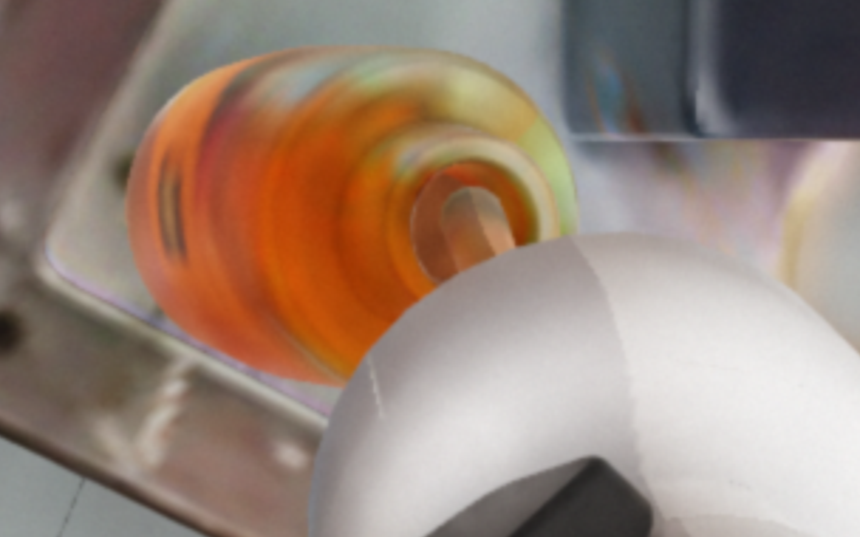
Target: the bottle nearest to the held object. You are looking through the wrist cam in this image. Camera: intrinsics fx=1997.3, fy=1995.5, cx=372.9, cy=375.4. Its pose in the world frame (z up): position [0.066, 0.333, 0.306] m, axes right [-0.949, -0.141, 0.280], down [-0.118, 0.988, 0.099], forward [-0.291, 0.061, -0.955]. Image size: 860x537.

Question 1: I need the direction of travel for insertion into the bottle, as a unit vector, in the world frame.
[0.00, 0.00, -1.00]
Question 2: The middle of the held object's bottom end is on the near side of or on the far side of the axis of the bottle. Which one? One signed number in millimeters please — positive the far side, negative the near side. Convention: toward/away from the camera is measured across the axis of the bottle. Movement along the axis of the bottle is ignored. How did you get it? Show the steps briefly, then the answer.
Leading end at (471, 217), bottle at (475, 228)
Gap along the axis ≈ 7.0 mm
Pushed straight in, it lands at (450, 215)
Its miss has a component of 26.3 px to the near side
Scale that way ≈ 8.68 px/mm
Offset = 26.3 / 8.68 = 3.0 mm
=> -3.0
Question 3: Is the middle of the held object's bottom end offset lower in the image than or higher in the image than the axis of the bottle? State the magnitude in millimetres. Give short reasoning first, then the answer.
Leading end at (471, 217), bottle at (475, 228)
Gap along the axis ≈ 7.0 mm
Pushed straight in, it lands at (450, 215)
Its miss has a component of 11.3 px toward the top of the picture
Scale that way ≈ 9.19 px/mm
Offset = 11.3 / 9.19 = 1.2 mm
=> 1.2 mm higher
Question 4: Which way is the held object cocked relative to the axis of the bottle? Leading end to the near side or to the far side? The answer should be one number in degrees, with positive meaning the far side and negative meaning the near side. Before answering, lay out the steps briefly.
Leading end at (471, 217)
50 mm back along its center line: (528, 334)
If it were straight, that would be at (671, 231)
The difference has a component of 123.5 px to the near side
At about 11.37 px/mm, that's 123.5 / 11.37 = 10.9 mm
Its tail end leans asin(10.9 / 50) = 13° that way, so its leading end points to the far side
=> 13
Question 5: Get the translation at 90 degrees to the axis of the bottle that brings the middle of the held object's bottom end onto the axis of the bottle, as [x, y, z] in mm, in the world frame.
[-3.1, 1.0, 0.0]
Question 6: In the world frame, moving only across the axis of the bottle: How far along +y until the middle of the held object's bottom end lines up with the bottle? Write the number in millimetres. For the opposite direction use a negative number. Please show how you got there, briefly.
Move toward the bottom of the picture ≈ 1.2 mm, along [-0.06, 1.00, 0.00]
Move to the far side ≈ 3.0 mm, along [-1.00, -0.06, 0.00]
y: 1.2 × 1.0 + 3.0 × -0.06 = 1.0 mm
=> 1.0
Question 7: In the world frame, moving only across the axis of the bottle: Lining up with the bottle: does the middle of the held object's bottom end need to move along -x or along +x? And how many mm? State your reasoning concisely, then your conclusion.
Move toward the bottom of the picture ≈ 1.2 mm, along [-0.06, 1.00, 0.00]
Move to the far side ≈ 3.0 mm, along [-1.00, -0.06, 0.00]
x: 1.2 × -0.06 + 3.0 × -1.0 = -3.1 mm
=> 3.1 mm -x
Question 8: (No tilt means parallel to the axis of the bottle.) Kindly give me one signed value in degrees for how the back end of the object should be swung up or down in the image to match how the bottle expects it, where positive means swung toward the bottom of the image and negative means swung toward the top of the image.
-11°
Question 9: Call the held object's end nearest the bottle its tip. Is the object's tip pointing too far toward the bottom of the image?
No
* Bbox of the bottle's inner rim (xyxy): [412, 161, 536, 296]
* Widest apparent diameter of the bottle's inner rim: 135 px
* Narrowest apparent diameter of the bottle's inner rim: 123 px
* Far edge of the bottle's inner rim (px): (538, 233)
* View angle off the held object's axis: 12°
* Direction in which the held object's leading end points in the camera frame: [-0.05, -0.27, 0.96]
